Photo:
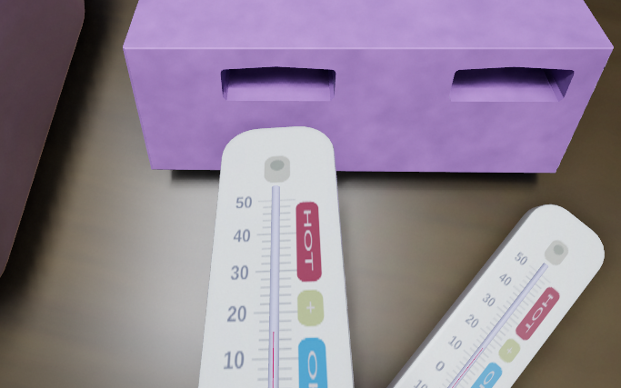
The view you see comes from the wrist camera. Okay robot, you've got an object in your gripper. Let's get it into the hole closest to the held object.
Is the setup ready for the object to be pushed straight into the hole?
Not yet. Roll the object 5 degrees clockwise, as seen from its rear end. Then push it straight in.

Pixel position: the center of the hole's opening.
[278, 84]

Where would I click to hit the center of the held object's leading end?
[278, 136]

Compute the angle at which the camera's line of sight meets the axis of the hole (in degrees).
41 degrees

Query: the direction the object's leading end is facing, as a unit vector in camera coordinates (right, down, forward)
[0.02, -0.68, 0.73]

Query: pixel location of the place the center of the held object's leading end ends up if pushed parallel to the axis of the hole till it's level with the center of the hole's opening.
[280, 85]

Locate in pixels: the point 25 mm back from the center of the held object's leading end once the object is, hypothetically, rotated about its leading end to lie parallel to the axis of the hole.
[277, 206]
